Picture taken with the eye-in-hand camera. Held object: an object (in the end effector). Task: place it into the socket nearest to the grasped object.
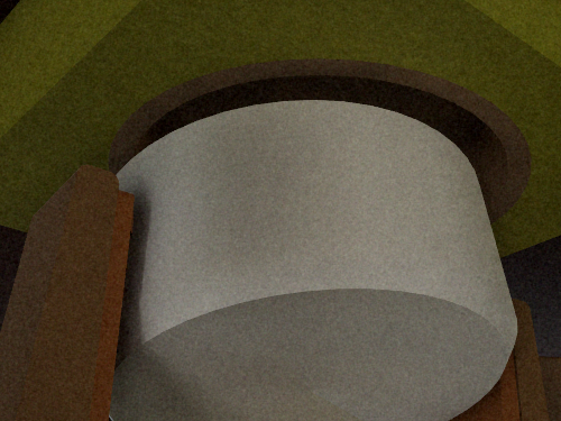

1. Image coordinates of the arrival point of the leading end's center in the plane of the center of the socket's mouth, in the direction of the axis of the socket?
[294, 176]
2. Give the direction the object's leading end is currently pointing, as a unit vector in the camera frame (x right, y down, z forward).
[-0.13, -0.81, 0.57]
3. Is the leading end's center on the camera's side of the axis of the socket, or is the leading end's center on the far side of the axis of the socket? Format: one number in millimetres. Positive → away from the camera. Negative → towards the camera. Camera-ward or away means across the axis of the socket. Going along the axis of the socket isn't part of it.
-2.5
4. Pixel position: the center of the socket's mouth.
[322, 185]
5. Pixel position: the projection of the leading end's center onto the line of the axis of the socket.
[321, 240]
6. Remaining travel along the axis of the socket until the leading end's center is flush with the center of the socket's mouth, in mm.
8.6 mm
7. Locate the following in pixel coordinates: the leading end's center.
[293, 232]
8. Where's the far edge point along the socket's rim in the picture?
[318, 259]
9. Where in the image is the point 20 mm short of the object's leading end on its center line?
[308, 367]
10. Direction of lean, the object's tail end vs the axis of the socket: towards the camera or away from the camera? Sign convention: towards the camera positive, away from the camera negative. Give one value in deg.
9
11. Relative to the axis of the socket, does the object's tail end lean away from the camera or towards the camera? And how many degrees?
Towards, 9°
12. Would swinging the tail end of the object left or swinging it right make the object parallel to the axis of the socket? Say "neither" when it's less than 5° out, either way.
Left
